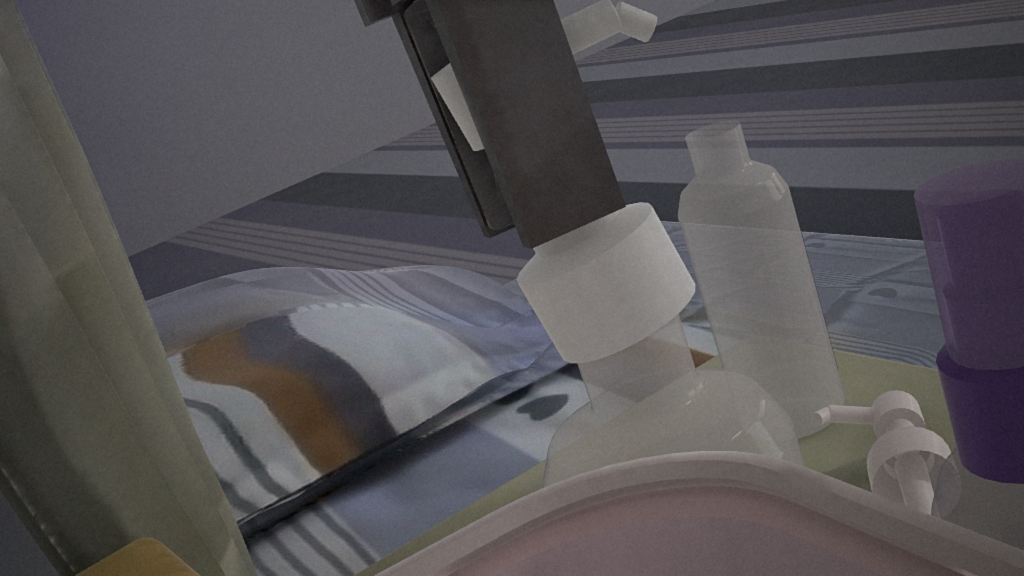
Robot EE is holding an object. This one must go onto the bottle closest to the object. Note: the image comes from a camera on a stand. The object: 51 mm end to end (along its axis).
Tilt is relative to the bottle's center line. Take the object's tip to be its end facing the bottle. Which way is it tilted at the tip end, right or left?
right
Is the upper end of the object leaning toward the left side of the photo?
Yes
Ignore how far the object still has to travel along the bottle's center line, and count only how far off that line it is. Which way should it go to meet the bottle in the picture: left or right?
Left
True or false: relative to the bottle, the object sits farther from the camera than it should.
False
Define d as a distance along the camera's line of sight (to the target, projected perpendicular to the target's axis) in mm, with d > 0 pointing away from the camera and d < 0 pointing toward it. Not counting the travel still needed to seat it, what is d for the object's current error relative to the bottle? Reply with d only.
-6
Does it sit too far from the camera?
No.
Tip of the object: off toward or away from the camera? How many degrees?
Toward, 2°
